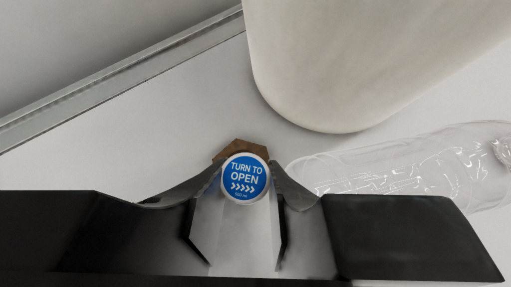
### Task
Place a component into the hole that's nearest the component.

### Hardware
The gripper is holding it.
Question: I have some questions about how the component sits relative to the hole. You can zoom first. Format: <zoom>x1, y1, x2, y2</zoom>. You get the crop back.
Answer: <zoom>180, 127, 340, 287</zoom>
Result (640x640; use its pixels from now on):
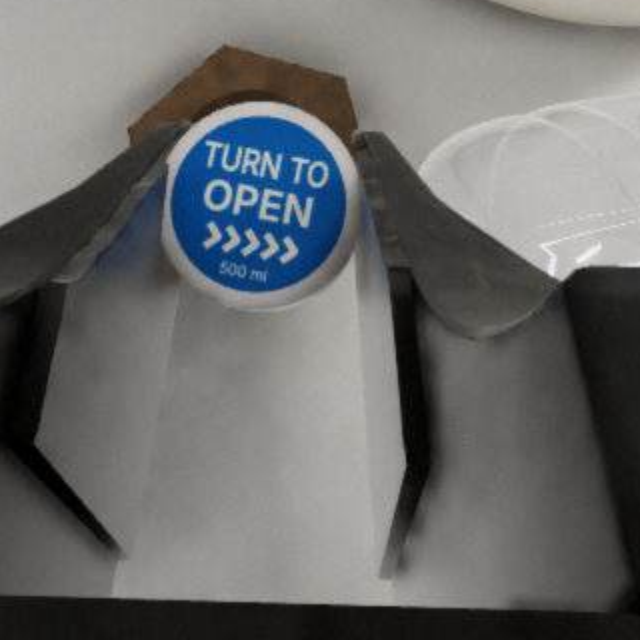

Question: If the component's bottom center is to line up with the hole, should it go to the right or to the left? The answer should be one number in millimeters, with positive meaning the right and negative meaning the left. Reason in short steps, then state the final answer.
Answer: Bottom at (266, 214), hole at (250, 163)
Gap along the axis ≈ 34.2 mm
Pushed straight in, it lands at (277, 240)
Its miss has a component of 28.4 px to the right
Scale that way ≈ 4.99 px/mm
Offset = 28.4 / 4.99 = 5.7 mm
Answer: -5.7

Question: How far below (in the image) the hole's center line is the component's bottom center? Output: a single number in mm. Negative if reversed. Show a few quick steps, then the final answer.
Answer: Bottom at (266, 214), hole at (250, 163)
Gap along the axis ≈ 34.2 mm
Pushed straight in, it lands at (277, 240)
Its miss has a component of 77.1 px toward the bottom of the picture
Scale that way ≈ 4.97 px/mm
Offset = 77.1 / 4.97 = 15.5 mm
Answer: 15.5

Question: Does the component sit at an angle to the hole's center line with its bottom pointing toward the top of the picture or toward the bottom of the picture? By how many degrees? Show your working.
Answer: Bottom at (266, 214)
10 mm back along its center line: (262, 207)
If it were straight, that would be at (262, 203)
The difference has a component of 3.7 px toward the bottom of the picture
At about 6.67 px/mm, that's 3.7 / 6.67 = 0.6 mm
Its top leans asin(0.6 / 10) = 3° that way, so its bottom points toward the top of the picture
Answer: Up, 3 deg

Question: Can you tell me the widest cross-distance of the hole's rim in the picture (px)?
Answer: 156 px

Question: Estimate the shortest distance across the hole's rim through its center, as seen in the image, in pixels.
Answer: 150 px

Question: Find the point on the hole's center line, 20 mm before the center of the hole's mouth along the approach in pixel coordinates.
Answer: (241, 140)

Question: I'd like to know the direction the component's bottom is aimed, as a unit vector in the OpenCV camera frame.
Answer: [0.03, 0.26, 0.96]

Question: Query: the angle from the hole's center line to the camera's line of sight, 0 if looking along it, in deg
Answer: 13 deg

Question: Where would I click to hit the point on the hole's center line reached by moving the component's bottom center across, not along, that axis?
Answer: (233, 120)
